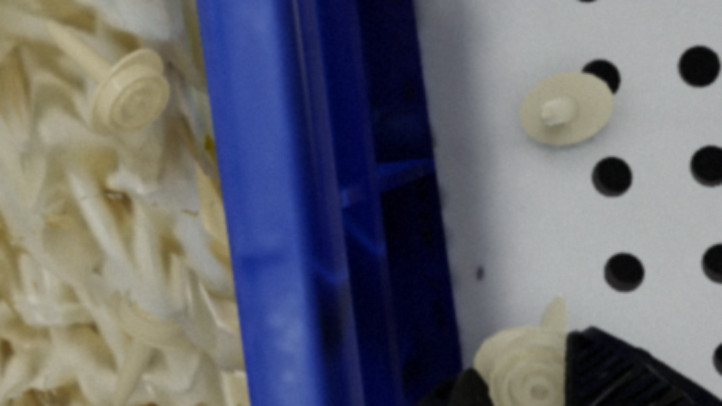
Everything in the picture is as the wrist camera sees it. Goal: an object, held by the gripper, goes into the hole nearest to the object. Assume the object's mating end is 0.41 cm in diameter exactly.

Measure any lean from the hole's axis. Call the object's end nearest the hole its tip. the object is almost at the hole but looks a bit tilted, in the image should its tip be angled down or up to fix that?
its tip should be angled down.

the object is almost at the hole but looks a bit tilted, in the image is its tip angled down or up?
its tip is angled up.

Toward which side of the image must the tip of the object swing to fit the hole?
Right

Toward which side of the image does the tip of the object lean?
Left

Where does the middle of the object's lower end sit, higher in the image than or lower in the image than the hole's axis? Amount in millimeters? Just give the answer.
higher, 8 mm

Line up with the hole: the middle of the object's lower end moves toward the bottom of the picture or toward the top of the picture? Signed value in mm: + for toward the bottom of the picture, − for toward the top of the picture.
+8
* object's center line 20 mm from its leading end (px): [550, 339]
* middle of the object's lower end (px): [560, 292]
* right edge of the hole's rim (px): [644, 273]
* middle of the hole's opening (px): [624, 272]
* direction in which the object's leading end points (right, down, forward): [0.14, -0.32, 0.94]
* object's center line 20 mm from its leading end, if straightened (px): [542, 316]
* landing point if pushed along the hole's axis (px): [600, 239]
